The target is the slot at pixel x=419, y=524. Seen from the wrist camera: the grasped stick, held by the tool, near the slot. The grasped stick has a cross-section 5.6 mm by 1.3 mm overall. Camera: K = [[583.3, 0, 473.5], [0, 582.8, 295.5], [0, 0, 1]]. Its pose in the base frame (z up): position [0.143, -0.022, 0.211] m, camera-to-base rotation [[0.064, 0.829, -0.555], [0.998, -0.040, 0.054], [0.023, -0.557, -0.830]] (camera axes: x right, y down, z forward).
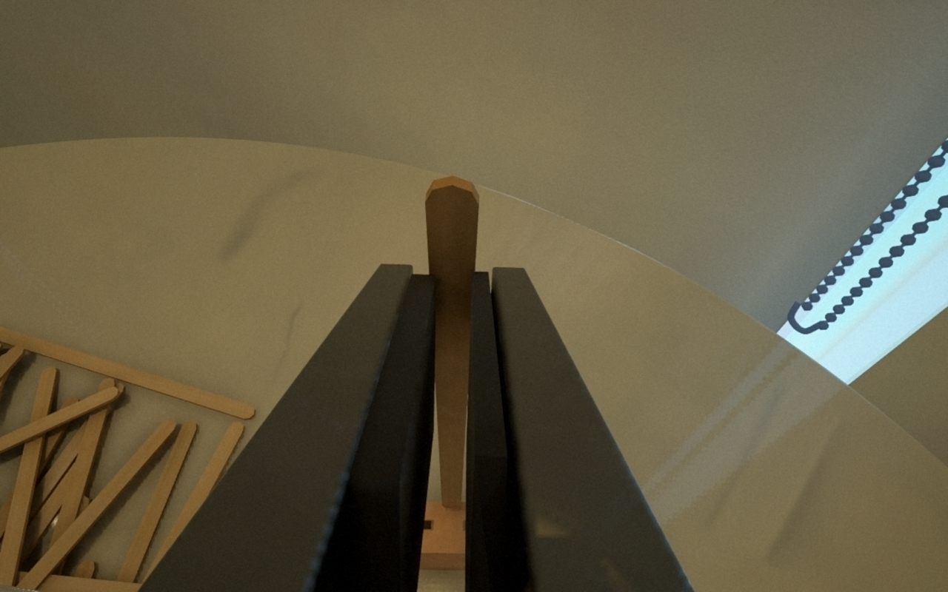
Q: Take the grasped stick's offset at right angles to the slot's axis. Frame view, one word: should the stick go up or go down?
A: down
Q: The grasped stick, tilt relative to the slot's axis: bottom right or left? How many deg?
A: 1 deg left
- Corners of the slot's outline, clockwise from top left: (408, 520), (431, 520), (431, 529), (408, 529)
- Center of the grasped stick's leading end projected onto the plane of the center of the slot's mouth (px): (451, 508)
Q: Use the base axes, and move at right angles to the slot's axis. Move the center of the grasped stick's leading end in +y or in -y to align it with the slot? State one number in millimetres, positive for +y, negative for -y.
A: -9.6
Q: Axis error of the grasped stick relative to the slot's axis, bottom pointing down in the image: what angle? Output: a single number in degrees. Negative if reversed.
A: -1
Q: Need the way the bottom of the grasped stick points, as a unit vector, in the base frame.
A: [-0.02, -0.01, -1.00]
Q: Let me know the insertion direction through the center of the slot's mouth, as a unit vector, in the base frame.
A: [0.00, 0.00, -1.00]
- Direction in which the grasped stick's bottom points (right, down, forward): [-0.03, 0.54, 0.84]
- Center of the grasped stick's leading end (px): (451, 506)
